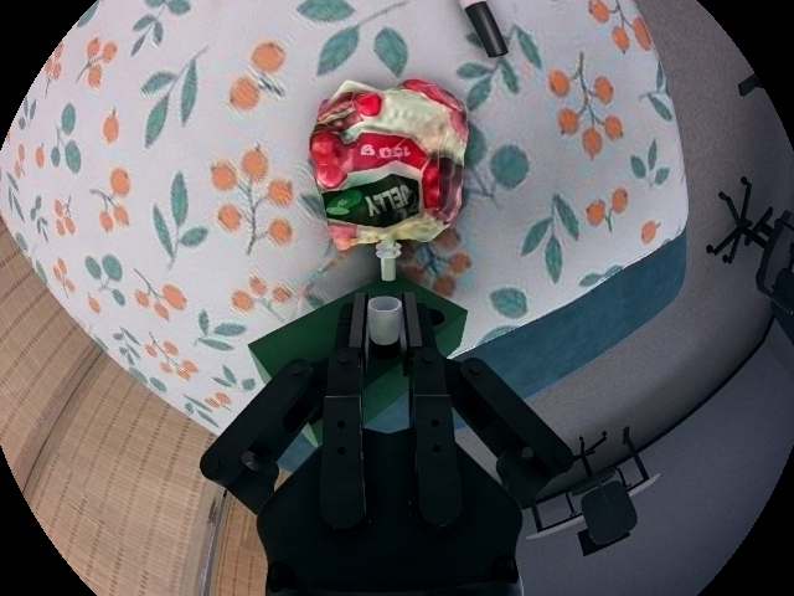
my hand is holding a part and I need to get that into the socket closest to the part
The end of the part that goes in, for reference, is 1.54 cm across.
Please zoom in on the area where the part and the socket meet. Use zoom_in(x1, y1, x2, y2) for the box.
zoom_in(320, 250, 450, 380)
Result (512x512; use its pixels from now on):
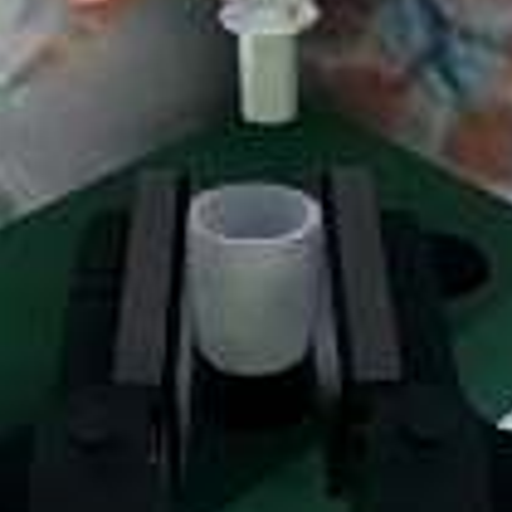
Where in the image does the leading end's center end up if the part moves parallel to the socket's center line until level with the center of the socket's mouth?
[253, 399]
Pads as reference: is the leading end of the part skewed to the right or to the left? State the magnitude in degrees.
Right, 1 degree
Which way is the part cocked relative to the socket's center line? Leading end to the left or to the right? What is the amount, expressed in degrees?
Right, 1 degree
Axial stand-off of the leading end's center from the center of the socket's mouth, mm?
10 mm
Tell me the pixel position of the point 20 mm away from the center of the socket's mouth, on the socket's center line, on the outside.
[255, 275]
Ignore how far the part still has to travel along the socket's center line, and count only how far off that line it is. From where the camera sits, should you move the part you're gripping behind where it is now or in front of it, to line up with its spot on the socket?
Behind
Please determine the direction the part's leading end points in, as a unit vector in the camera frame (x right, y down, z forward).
[-0.02, 0.89, 0.45]
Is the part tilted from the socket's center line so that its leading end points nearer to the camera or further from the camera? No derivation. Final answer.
Nearer
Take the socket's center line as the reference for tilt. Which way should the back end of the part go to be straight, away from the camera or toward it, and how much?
Toward the camera, 8 degrees.
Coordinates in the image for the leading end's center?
[253, 348]
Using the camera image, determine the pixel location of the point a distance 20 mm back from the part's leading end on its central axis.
[252, 212]
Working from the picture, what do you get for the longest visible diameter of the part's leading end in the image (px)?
111 px
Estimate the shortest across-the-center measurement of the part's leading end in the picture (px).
63 px
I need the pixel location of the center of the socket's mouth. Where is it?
[254, 389]
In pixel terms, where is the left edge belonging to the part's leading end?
[197, 347]
